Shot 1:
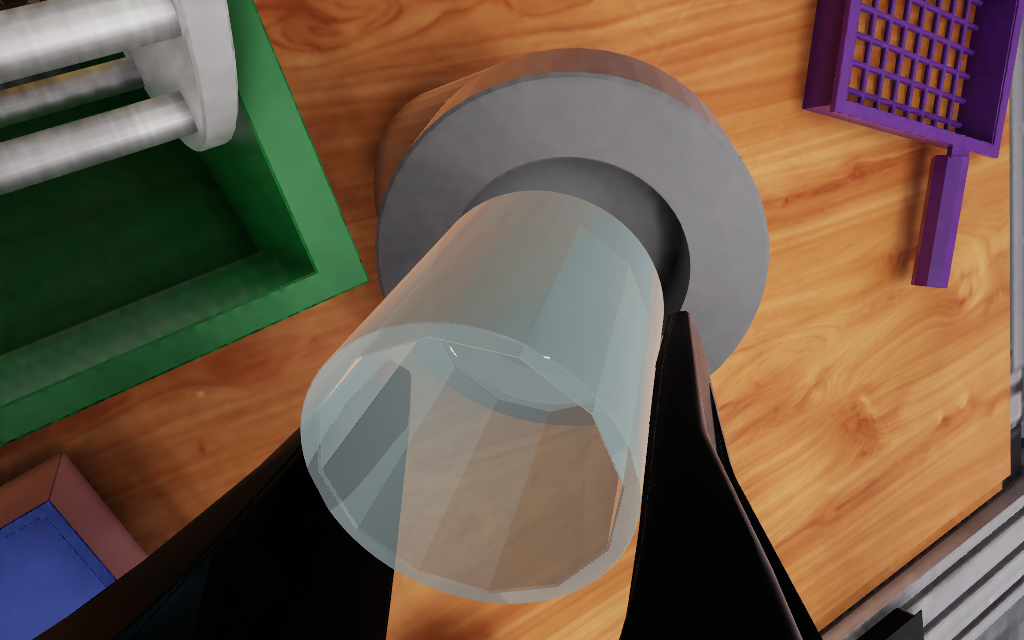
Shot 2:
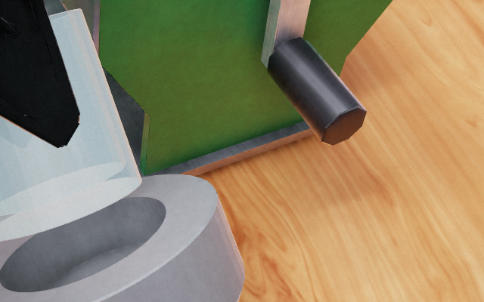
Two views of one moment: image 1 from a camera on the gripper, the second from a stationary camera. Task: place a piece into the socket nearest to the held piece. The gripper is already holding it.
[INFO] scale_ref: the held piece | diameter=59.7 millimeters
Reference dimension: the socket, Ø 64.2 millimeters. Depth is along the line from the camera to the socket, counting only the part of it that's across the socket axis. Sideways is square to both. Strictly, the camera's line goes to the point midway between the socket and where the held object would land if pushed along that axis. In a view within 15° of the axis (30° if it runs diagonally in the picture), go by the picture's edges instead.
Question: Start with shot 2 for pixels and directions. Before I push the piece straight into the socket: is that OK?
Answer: No. Tilt the piece's back end 4° to the left and 8° toward the viewer, pivoting on its leading end. Shift the piece 6 mm toward the viewer. Then push it straight in.
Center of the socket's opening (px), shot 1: [566, 275]
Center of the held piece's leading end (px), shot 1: [542, 305]
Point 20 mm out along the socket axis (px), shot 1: [563, 314]
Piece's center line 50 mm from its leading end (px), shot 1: [487, 423]
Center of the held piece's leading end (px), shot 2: [64, 207]
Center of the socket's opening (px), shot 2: [83, 240]
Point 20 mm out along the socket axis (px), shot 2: [61, 193]
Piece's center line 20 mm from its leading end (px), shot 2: [45, 156]
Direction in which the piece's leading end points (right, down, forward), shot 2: [0.30, 0.93, 0.18]
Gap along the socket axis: 13 mm
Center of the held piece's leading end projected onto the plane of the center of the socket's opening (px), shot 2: [77, 237]
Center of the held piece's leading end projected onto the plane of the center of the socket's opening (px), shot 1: [545, 281]

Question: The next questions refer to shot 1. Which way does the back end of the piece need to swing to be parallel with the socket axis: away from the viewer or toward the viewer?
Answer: Away

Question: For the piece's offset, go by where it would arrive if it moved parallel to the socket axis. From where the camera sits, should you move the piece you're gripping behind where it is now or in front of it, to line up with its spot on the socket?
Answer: In front

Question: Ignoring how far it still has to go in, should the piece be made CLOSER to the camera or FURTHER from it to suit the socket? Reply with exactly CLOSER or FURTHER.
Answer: CLOSER
